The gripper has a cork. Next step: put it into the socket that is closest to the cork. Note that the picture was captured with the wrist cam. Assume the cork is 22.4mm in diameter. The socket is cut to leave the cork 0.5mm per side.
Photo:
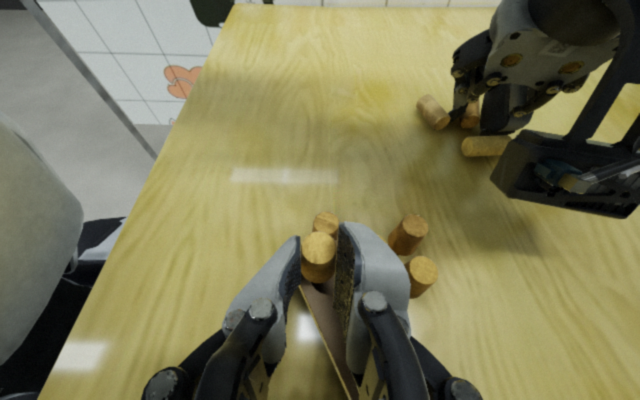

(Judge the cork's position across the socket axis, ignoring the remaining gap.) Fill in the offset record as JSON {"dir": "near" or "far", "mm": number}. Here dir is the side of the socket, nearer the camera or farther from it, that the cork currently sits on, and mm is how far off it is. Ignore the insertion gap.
{"dir": "far", "mm": 4.7}

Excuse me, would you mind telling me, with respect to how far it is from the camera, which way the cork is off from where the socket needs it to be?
Too far from the camera

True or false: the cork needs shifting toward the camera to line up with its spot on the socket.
True

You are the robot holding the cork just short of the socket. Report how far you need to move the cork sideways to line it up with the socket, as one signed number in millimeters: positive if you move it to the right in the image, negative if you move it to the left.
+6.9 mm

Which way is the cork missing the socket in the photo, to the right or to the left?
It's missing it to the left.

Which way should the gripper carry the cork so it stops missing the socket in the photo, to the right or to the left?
It should carry it to the right.
